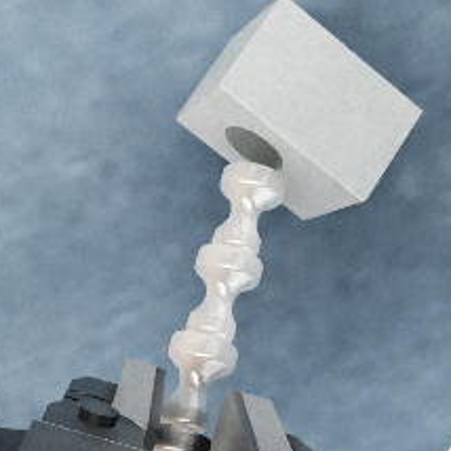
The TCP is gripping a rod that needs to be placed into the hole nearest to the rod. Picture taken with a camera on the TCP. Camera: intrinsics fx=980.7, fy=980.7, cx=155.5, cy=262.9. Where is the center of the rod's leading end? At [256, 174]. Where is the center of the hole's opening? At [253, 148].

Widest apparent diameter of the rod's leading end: 64 px
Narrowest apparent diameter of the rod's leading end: 26 px
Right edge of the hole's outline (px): [282, 167]
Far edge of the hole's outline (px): [246, 159]
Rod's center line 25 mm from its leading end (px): [218, 302]
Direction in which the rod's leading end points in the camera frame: [0.29, -0.91, 0.29]
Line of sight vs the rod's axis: 66.6°
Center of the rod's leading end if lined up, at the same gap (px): [243, 163]
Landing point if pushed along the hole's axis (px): [266, 159]

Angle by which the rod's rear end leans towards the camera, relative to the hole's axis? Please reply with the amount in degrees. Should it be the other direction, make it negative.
3.1

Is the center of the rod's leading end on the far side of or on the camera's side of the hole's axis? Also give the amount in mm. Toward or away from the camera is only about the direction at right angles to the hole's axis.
1.1 mm to the far side

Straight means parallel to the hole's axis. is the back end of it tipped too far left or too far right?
right

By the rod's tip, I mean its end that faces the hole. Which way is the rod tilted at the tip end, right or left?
Left

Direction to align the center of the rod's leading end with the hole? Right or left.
Left
